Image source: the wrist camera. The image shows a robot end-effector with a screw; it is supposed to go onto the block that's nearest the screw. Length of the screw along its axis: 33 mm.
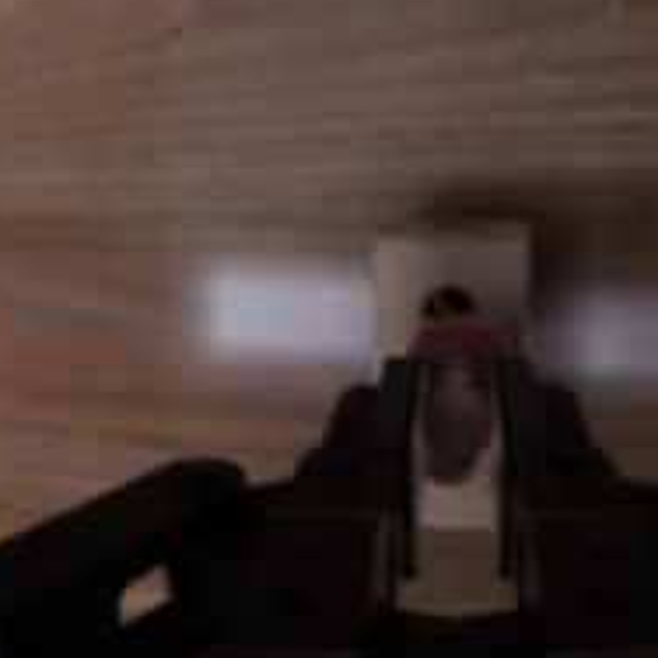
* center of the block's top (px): (448, 389)
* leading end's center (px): (458, 375)
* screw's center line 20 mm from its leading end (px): (457, 403)
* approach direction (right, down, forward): [0.10, -0.09, 0.99]
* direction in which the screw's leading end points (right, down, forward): [0.00, -0.06, 1.00]
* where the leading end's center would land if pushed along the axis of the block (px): (459, 371)
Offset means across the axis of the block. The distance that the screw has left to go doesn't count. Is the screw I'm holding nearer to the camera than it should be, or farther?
It's nearer than it should be.
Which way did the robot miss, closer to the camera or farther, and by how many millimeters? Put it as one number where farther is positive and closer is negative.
-4.4 mm
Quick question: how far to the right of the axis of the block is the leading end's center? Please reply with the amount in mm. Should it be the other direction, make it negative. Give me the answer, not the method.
0.7
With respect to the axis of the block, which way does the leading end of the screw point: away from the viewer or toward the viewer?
away
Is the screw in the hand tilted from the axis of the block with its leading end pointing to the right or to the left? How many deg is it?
4.6° left
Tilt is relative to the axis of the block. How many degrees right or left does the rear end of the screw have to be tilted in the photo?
4.6° left.
